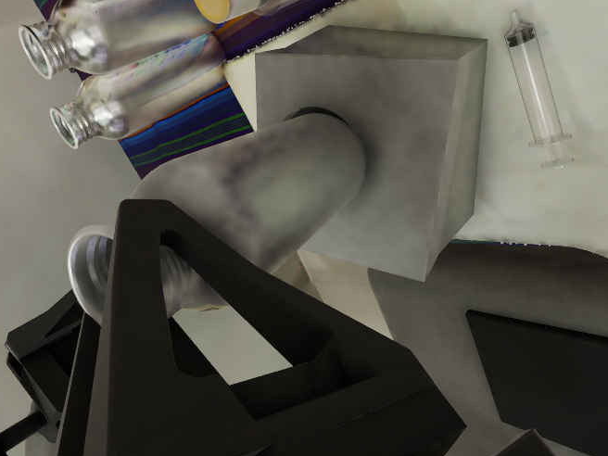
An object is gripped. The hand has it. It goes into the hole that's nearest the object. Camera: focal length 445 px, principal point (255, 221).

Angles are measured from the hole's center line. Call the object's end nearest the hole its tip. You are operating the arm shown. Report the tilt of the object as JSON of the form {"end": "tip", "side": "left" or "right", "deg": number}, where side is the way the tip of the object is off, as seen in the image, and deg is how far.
{"end": "tip", "side": "left", "deg": 3}

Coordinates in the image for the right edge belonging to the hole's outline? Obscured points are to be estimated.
(360, 163)

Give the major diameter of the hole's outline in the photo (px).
96 px

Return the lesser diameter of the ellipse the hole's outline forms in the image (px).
84 px

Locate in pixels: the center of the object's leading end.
(318, 162)

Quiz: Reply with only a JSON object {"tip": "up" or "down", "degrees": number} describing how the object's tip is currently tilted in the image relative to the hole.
{"tip": "down", "degrees": 4}

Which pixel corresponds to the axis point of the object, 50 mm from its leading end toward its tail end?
(278, 187)

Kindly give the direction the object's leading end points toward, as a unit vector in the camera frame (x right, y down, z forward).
[0.48, -0.34, 0.81]

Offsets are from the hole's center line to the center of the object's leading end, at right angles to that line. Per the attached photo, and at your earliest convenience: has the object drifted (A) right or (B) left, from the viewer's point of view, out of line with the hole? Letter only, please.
A

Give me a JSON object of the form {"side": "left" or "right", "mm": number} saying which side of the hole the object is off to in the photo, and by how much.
{"side": "right", "mm": 7}

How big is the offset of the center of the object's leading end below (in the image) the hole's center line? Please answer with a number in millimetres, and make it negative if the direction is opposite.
0

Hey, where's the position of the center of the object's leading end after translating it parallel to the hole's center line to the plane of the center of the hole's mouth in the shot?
(325, 157)

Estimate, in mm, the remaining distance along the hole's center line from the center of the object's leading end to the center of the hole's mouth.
9 mm

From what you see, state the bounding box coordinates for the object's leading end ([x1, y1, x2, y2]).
[275, 113, 366, 208]

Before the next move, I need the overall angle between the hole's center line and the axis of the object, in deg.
5°
